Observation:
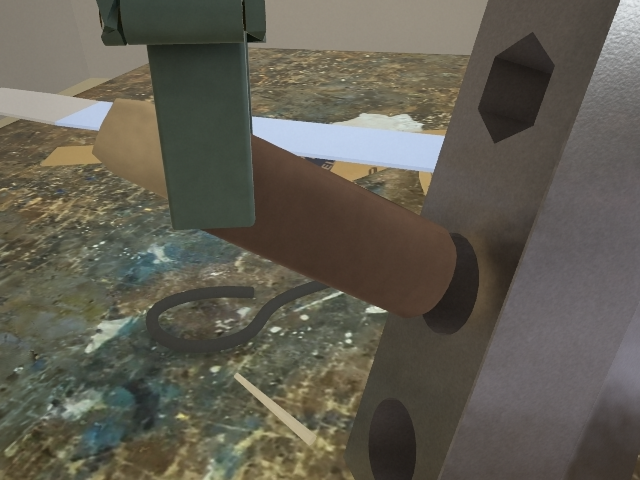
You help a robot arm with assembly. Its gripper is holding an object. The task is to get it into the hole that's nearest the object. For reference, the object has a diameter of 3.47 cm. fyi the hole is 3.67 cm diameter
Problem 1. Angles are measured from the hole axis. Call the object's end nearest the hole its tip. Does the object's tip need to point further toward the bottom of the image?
No
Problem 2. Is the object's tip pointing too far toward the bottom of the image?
Yes
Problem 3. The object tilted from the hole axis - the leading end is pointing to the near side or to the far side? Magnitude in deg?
near side, 3.2°
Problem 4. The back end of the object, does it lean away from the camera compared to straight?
Yes
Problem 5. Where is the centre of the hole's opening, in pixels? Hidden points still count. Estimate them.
x=446, y=283
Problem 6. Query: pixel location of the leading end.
x=429, y=275
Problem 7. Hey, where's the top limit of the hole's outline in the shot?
x=452, y=232
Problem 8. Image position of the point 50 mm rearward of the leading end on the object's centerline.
x=306, y=218
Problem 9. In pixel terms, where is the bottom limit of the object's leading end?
x=413, y=317
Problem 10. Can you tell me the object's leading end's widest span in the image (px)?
90 px
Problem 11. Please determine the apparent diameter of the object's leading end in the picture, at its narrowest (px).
44 px
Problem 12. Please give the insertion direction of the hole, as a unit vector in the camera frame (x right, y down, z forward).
[0.92, 0.14, 0.38]
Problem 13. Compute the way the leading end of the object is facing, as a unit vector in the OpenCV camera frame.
[0.87, 0.39, 0.30]
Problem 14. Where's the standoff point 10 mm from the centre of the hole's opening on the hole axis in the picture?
x=422, y=280
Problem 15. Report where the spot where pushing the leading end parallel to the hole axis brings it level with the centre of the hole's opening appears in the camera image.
x=446, y=278
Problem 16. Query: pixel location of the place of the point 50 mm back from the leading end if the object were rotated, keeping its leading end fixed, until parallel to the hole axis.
x=298, y=258
